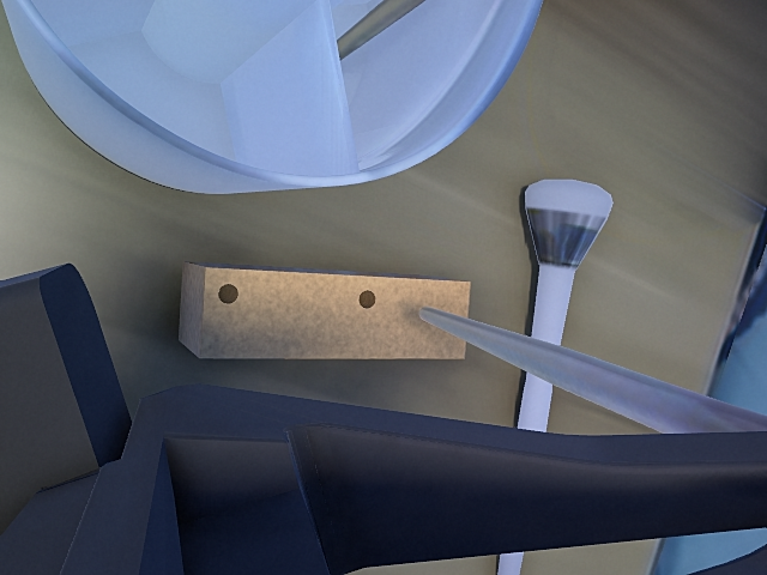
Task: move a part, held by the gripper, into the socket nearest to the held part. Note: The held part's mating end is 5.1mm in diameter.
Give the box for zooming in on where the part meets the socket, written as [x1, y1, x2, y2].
[310, 210, 460, 360]
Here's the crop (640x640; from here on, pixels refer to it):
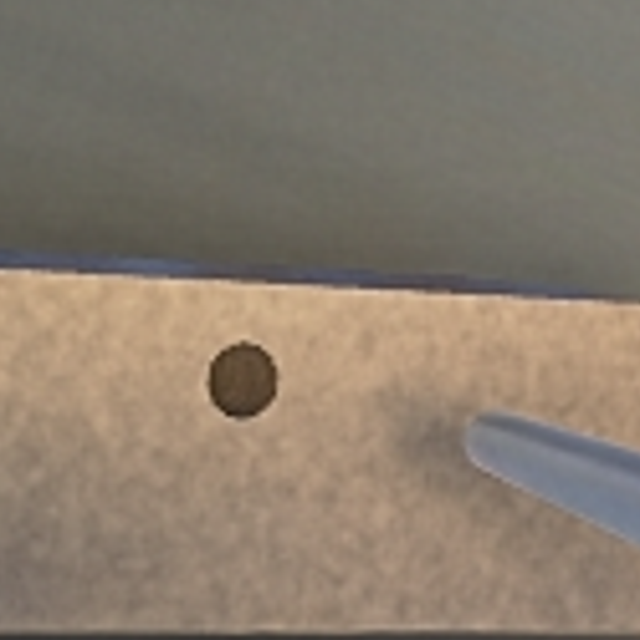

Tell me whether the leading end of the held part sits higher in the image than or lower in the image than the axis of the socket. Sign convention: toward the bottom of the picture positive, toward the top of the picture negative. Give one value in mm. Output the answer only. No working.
+0.2

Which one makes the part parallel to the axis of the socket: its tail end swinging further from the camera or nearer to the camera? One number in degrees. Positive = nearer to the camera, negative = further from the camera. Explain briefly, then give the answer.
If it were straight, the part would be seen about 29° from end-on
It's seen about 22° from end-on
Its tail end leans 29 - 22 = 7° nearer to the camera, so its leading end points further from the camera
Answer: -7

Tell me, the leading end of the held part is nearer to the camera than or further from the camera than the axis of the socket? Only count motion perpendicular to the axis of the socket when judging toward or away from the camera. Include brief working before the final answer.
Leading end at (484, 436), socket at (243, 380)
Gap along the axis ≈ 33.0 mm
Pushed straight in, it lands at (279, 391)
Its miss has a component of 37.4 px further from the camera
Scale that way ≈ 12.16 px/mm
Offset = 37.4 / 12.16 = 3.1 mm
Answer: Further

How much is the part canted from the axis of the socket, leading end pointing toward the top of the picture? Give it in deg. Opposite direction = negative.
+3
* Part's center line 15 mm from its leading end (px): (572, 471)
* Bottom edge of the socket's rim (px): (234, 418)
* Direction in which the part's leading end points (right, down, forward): [-0.30, -0.11, 0.95]
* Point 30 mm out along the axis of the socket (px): (423, 420)
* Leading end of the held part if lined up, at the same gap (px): (444, 425)
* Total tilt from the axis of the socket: 7°
